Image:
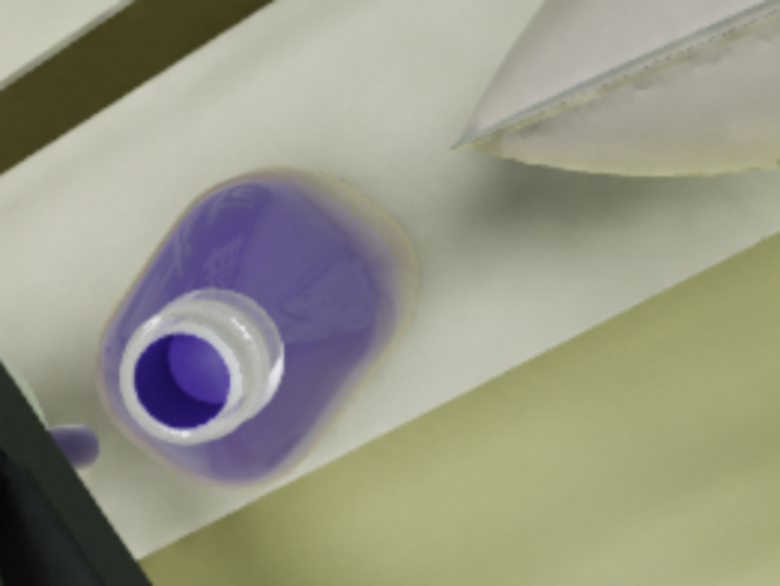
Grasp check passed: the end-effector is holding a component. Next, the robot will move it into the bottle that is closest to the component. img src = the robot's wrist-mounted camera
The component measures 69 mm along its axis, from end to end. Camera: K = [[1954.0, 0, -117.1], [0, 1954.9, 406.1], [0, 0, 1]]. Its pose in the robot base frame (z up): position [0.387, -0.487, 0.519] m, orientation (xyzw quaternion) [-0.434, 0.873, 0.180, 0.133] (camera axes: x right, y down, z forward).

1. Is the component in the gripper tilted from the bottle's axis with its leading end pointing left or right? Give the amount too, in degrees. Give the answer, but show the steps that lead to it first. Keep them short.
Leading end at (84, 447)
10 mm back along its center line: (38, 450)
If it were straight, that would be at (47, 474)
The difference has a component of 10.4 px left
At about 11.89 px/mm, that's 10.4 / 11.89 = 0.9 mm
Its rear end leans asin(0.9 / 10) = 5° that way, so its leading end points right
Answer: 5 degrees right
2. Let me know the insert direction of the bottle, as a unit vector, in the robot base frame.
[0.00, 0.00, -1.00]
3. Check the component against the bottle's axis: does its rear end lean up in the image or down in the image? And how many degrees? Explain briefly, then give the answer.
Leading end at (84, 447)
10 mm back along its center line: (38, 450)
If it were straight, that would be at (47, 474)
The difference has a component of 21.9 px up in the image
At about 12.06 px/mm, that's 21.9 / 12.06 = 1.8 mm
Its rear end leans asin(1.8 / 10) = 10° that way, so its leading end points down in the image
Answer: 10 degrees up
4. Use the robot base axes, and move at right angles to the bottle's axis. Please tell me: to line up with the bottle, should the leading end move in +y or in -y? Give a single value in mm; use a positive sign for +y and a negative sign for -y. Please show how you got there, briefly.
Move right ≈ 3.9 mm, along [-0.64, -0.77, 0.00]
Move down in the image ≈ -2.7 mm, along [-0.77, 0.64, 0.00]
y: 3.9 × -0.77 + -2.7 × 0.64 = -4.7 mm
Answer: -4.7
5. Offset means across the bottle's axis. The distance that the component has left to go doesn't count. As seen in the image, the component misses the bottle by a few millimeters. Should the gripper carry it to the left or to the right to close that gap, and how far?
To the right, 3.9 mm
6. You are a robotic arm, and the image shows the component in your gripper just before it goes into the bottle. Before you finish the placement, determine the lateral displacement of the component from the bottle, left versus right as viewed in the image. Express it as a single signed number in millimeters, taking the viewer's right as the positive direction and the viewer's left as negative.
-3.9 mm
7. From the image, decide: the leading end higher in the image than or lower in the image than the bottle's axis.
Lower
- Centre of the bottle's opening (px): (181, 381)
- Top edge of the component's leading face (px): (86, 424)
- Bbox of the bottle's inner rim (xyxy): [134, 333, 229, 429]
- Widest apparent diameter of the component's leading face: 47 px
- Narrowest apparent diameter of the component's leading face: 43 px
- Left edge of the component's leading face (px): (62, 445)
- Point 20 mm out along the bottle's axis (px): (120, 426)
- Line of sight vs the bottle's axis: 18 degrees
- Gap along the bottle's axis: 17.6 mm
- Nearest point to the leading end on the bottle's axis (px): (128, 420)
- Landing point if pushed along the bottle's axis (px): (139, 406)
